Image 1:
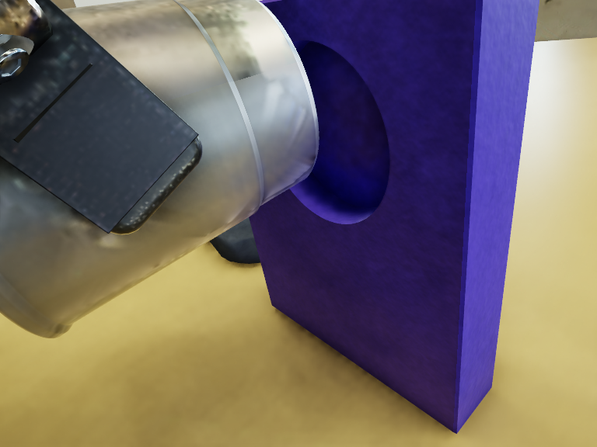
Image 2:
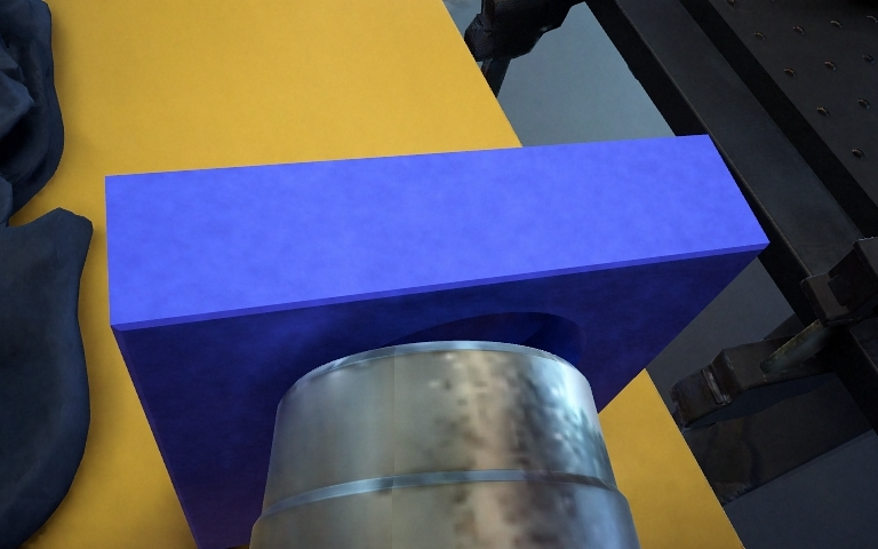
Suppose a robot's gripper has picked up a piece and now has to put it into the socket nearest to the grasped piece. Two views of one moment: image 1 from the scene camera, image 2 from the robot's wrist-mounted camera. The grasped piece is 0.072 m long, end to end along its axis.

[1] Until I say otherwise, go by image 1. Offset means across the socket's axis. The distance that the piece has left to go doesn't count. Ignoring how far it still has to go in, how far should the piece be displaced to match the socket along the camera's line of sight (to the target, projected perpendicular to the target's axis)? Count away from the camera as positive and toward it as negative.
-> -2.7 mm
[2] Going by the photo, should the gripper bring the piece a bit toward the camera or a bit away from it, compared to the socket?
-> A bit toward the camera, 2.7 mm.
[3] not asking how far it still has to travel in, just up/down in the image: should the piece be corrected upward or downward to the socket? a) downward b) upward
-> a
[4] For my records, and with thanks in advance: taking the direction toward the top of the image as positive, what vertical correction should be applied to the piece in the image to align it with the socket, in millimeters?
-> -16.4 mm
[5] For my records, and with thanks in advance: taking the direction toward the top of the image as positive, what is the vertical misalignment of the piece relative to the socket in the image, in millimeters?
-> +16.4 mm
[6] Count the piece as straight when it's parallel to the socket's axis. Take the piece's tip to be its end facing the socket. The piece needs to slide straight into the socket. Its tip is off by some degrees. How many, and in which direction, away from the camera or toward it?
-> 11 degrees, toward the camera.
